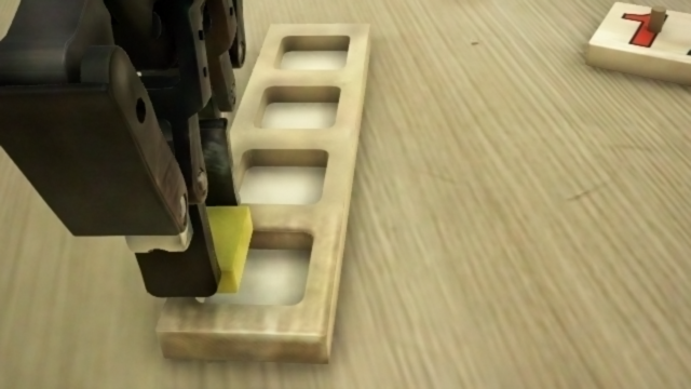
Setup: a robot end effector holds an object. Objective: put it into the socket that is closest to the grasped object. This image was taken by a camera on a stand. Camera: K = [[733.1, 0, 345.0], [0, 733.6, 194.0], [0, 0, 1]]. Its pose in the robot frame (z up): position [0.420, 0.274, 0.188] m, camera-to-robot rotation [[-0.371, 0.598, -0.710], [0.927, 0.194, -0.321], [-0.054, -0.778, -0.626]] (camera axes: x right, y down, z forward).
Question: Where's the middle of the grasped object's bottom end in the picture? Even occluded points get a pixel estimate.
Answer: (202, 260)
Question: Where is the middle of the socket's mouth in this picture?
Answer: (256, 265)
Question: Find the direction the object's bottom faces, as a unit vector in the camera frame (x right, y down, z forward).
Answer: [0.06, 0.80, 0.60]
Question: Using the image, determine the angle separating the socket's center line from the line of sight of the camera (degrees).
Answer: 47 degrees
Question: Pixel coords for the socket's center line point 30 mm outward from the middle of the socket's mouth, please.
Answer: (244, 197)
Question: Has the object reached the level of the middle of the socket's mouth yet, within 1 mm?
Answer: no
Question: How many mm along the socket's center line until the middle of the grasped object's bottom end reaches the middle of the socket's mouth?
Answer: 7.8 mm
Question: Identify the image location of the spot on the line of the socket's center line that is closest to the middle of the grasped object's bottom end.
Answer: (253, 248)
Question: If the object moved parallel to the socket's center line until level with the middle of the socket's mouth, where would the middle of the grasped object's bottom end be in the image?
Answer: (206, 277)
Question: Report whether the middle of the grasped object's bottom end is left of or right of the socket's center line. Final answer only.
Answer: left
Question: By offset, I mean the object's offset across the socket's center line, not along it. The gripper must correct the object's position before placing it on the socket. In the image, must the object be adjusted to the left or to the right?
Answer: To the right
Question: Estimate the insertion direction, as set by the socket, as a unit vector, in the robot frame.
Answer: [0.00, 0.00, -1.00]
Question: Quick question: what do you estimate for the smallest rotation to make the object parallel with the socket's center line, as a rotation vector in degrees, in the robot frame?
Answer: [-1, 2, 0]
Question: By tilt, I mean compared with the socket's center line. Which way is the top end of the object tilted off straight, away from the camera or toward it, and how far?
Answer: Away from the camera, 2 degrees
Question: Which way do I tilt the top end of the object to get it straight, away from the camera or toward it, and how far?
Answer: Toward the camera, 2 degrees
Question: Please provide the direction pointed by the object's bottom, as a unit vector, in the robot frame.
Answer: [0.03, 0.02, -1.00]
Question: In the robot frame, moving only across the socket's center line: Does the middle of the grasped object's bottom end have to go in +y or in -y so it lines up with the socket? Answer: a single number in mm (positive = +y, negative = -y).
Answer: 13.6
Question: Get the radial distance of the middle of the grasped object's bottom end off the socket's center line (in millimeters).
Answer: 17.3 mm
